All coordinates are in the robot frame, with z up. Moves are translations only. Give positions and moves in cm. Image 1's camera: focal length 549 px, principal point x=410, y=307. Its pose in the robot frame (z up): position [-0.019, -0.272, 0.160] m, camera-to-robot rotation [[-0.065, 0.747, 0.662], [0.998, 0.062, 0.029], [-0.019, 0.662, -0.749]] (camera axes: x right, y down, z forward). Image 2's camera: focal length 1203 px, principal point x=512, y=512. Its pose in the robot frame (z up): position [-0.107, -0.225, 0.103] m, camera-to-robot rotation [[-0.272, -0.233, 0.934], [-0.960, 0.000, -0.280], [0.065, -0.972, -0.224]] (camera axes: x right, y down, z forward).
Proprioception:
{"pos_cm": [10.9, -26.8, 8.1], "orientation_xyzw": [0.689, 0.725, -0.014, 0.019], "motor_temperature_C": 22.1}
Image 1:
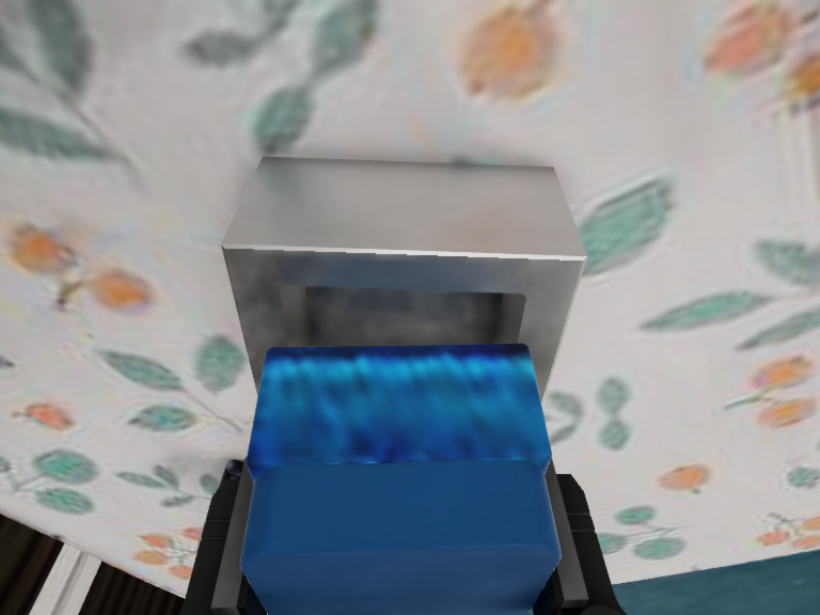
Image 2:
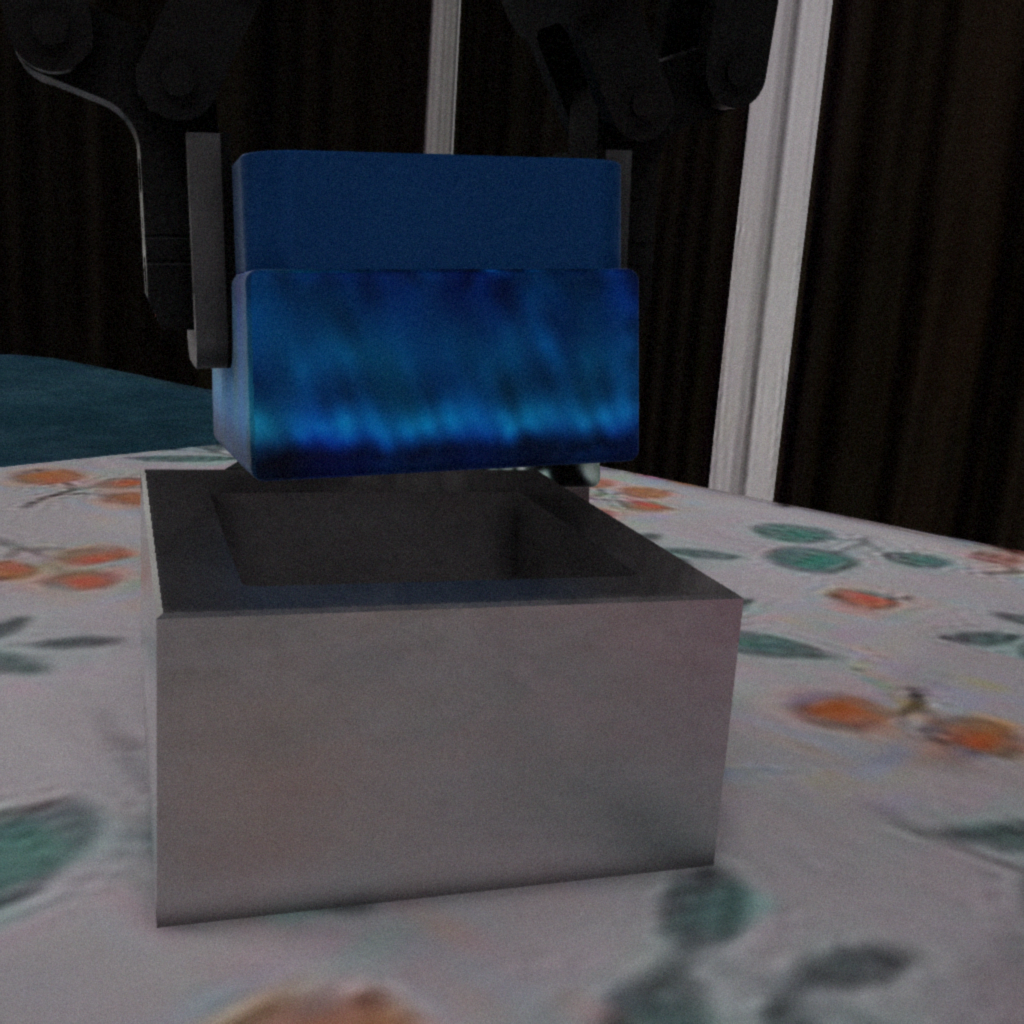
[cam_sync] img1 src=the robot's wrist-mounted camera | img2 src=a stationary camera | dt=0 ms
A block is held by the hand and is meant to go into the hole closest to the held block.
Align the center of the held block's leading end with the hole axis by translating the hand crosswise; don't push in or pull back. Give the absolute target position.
[10.8, -26.8, 8.1]
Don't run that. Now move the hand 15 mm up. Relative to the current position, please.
[0.0, 0.0, 1.5]
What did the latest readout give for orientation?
[0.689, 0.725, -0.014, 0.019]
